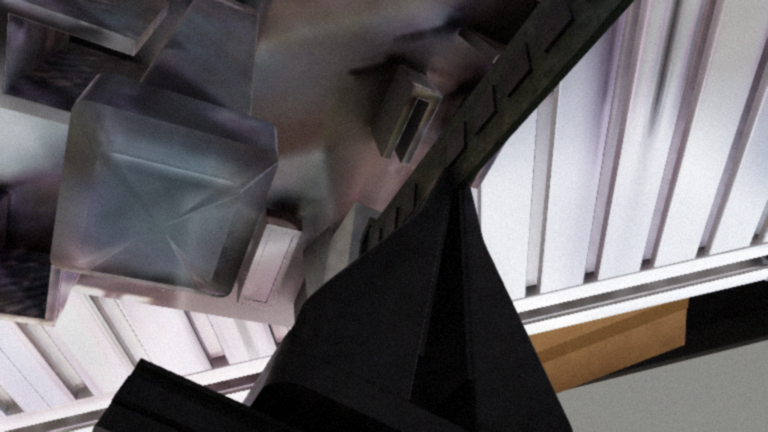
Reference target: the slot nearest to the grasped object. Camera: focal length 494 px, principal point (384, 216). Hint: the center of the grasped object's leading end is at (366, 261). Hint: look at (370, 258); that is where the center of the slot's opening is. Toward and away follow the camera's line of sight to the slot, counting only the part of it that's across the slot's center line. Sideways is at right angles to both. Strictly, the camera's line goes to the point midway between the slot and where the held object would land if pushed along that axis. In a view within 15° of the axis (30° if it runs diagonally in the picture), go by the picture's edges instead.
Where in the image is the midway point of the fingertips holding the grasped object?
(446, 187)
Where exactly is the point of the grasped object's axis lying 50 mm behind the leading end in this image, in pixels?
(429, 185)
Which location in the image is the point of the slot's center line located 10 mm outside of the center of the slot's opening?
(381, 244)
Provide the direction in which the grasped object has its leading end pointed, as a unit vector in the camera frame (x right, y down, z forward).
[-0.42, 0.55, 0.73]
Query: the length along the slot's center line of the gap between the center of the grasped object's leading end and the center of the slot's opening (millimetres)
10.6 mm
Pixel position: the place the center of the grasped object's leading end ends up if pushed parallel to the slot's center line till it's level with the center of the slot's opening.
(355, 275)
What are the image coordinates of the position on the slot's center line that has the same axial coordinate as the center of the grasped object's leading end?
(381, 244)
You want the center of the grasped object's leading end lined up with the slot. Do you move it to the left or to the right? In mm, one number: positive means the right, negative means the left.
0.3
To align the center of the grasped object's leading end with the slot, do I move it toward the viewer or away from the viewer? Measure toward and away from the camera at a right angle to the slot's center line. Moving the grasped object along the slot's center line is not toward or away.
away
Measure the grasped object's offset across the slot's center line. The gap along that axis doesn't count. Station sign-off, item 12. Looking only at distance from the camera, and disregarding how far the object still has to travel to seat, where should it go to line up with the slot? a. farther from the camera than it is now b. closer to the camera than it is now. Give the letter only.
a
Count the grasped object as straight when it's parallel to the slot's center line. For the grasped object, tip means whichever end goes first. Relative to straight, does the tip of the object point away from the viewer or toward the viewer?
away
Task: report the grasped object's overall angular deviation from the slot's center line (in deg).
4 deg
